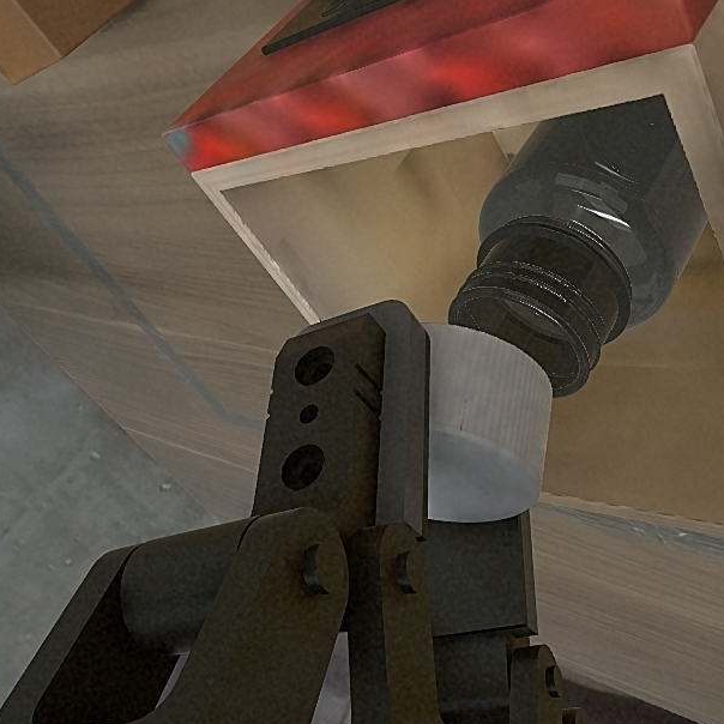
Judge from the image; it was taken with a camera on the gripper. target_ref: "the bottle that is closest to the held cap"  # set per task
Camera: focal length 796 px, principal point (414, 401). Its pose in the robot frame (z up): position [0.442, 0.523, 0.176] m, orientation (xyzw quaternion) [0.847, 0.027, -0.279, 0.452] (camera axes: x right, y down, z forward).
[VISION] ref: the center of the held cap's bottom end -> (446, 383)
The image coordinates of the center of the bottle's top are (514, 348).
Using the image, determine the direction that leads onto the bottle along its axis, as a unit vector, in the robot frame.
[0.00, 0.00, -1.00]
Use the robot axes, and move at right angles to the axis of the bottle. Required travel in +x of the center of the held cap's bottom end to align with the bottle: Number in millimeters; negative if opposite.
-1.8
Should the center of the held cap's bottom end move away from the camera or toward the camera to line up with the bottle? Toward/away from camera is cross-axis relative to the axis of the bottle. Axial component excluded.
Away
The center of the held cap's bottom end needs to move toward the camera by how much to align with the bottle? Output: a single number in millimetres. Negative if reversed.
-18.7
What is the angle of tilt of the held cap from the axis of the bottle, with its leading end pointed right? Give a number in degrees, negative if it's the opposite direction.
-19
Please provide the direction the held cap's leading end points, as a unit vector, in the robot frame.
[-0.32, 0.09, -0.94]
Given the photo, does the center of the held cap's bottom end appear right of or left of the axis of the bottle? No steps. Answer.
Left
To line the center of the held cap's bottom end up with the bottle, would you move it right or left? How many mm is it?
Right, 7.3 mm
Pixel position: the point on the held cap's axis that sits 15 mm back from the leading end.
(431, 460)
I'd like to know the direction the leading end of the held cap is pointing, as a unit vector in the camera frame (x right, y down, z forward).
[0.18, -0.86, 0.48]
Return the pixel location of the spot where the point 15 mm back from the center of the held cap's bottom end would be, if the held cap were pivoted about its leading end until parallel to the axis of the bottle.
(403, 450)
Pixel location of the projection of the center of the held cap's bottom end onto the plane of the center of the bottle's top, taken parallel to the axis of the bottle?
(511, 283)
